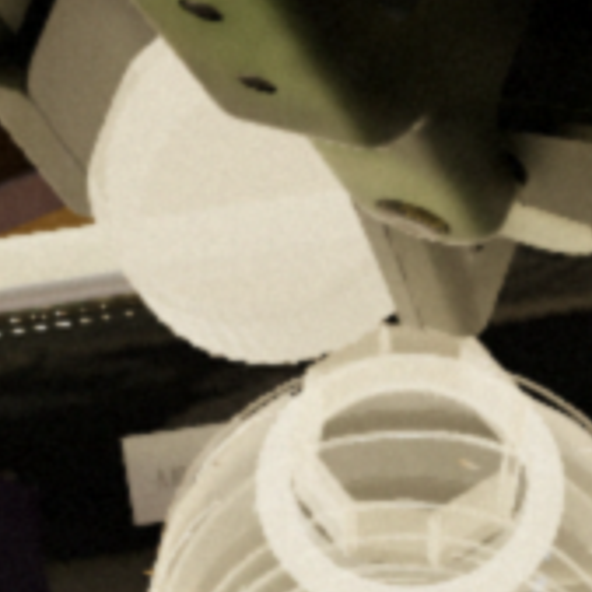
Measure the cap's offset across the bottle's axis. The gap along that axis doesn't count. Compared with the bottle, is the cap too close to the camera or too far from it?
Too far
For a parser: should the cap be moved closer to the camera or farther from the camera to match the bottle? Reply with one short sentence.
It should be moved closer to the camera.
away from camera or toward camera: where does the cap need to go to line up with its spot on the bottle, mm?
toward camera, 5.0 mm
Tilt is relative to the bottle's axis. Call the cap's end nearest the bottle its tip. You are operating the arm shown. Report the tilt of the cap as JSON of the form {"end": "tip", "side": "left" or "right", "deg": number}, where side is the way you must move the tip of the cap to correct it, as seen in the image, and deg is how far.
{"end": "tip", "side": "left", "deg": 8}
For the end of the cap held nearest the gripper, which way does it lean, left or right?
left
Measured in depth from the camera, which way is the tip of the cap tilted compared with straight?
Away from the camera
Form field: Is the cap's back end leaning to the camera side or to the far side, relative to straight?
The back end leans 18° to the camera side.
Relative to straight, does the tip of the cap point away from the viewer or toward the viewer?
away
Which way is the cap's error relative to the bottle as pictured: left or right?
Left
